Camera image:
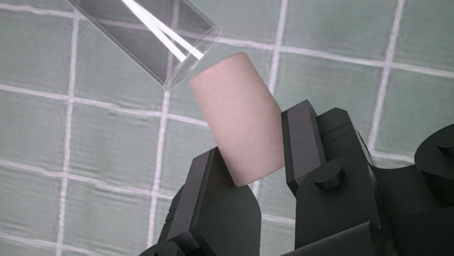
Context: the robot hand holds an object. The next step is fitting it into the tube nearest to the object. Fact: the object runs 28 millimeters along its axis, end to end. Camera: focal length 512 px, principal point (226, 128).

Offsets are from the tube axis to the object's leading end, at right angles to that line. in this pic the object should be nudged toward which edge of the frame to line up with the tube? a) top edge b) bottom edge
b

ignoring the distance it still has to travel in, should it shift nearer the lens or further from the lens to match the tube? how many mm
nearer the lens, 4.5 mm

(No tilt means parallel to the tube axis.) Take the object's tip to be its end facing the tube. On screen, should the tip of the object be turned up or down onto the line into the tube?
down
